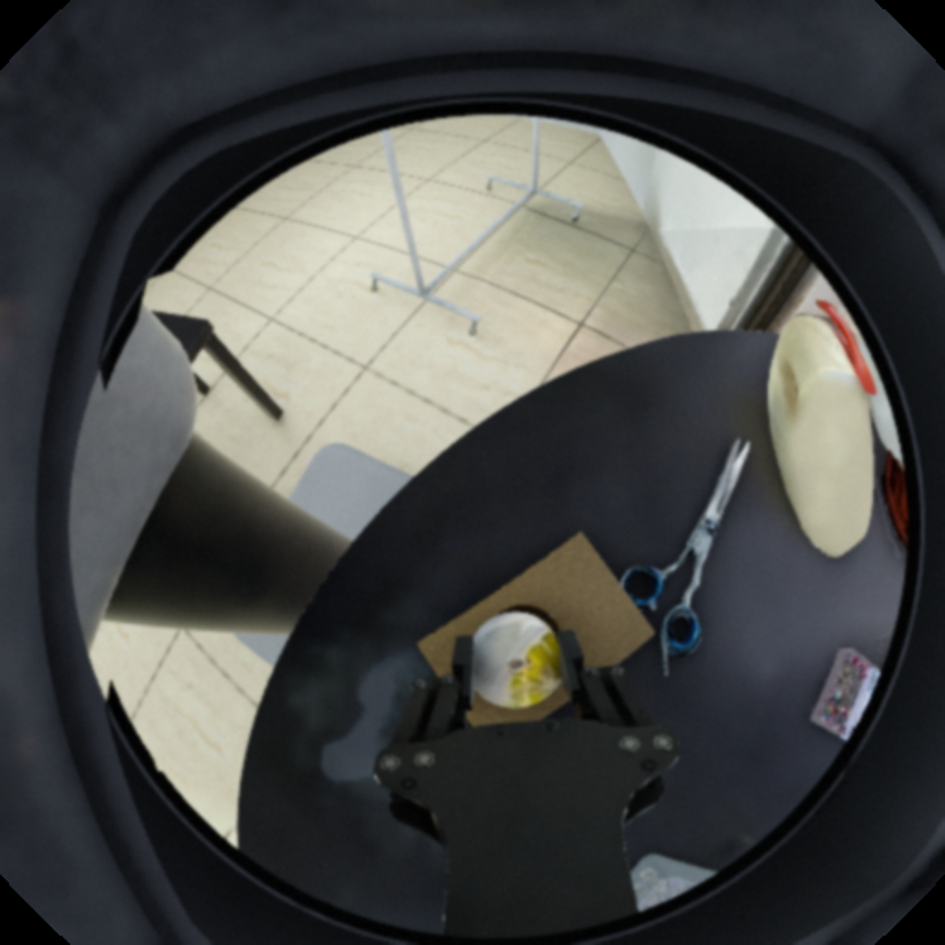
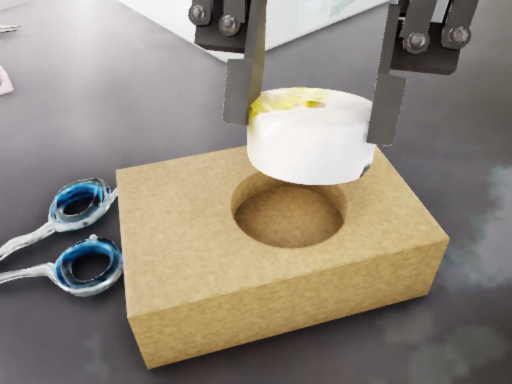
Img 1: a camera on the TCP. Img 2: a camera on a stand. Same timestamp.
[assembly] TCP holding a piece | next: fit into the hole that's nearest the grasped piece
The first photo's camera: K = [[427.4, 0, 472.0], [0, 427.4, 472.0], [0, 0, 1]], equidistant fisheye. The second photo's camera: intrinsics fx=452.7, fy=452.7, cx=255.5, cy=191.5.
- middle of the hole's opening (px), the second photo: (288, 203)
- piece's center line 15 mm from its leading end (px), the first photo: (516, 664)
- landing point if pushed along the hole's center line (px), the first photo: (513, 651)
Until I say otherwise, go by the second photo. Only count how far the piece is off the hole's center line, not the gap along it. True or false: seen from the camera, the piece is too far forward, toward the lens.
False
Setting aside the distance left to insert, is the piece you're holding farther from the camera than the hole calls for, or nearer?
Farther
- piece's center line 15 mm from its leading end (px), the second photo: (312, 113)
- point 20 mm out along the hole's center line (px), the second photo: (290, 159)
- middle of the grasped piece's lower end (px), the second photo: (308, 157)
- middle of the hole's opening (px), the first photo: (523, 644)
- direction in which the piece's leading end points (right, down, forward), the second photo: [-0.03, 0.88, 0.47]
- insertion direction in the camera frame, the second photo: [0.02, 0.73, 0.68]
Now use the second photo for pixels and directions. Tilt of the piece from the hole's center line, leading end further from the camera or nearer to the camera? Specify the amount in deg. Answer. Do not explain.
nearer, 15 degrees
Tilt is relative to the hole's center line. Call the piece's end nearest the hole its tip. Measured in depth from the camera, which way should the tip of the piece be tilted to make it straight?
Away from the camera
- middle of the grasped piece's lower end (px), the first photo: (514, 653)
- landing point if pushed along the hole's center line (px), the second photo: (305, 199)
